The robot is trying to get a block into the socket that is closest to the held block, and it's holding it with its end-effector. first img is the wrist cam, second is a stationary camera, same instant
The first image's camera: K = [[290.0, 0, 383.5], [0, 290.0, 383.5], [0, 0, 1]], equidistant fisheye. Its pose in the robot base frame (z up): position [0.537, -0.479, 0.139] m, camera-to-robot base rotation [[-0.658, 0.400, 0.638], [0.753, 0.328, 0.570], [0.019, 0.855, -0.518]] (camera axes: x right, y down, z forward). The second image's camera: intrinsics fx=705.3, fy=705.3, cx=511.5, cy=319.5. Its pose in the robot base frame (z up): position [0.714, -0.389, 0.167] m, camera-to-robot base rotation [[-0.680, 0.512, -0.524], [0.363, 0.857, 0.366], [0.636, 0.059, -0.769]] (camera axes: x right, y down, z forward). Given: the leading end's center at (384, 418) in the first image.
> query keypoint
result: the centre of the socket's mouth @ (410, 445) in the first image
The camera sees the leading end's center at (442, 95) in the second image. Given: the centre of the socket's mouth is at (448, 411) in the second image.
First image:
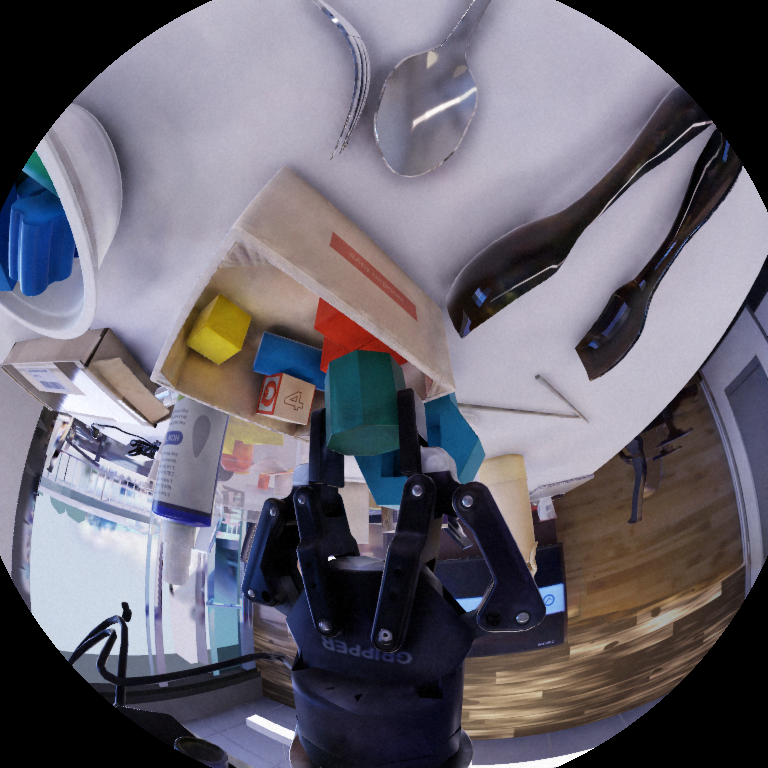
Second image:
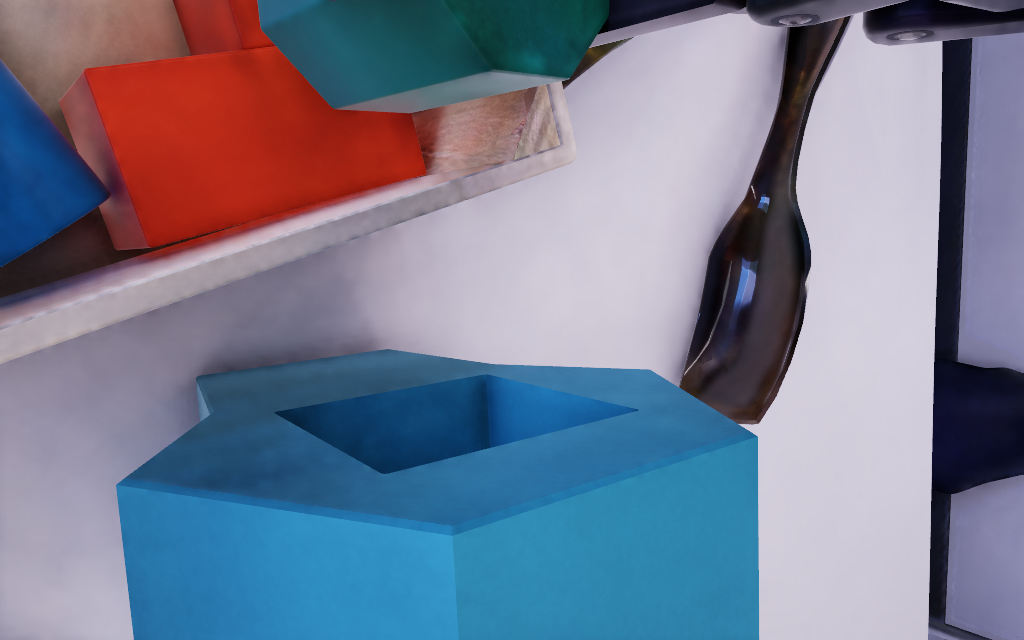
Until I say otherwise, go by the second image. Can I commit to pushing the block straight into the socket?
No. Swing the block's tail end 3° further from the camera, pivoting on its leading end. Roll it 10° clockwise, as seen from its tail end. Shift the block 2.0 mm to the left. Then guide it straight in.
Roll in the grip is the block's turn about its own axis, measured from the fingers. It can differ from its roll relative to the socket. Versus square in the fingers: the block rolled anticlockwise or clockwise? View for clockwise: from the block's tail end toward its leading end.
anticlockwise
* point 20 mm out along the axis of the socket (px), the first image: (400, 436)
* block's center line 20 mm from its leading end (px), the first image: (365, 405)
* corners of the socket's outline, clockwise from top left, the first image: (383, 420), (439, 413), (441, 473), (380, 477)
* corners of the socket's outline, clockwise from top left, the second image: (272, 412), (486, 374), (640, 410), (383, 474)
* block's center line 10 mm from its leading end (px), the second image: (438, 28)
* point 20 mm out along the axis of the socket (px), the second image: (441, 288)
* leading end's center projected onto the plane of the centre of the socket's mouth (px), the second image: (460, 408)
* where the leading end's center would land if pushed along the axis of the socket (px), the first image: (413, 445)
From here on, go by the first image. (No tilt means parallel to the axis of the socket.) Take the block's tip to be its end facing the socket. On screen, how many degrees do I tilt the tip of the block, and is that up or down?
2°, down
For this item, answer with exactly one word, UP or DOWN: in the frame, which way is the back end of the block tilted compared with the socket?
DOWN
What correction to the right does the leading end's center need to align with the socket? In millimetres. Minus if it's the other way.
-2.4
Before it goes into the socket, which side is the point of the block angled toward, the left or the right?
It's angled toward the right.
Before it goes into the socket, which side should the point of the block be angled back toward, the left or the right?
It should be angled back toward the left.
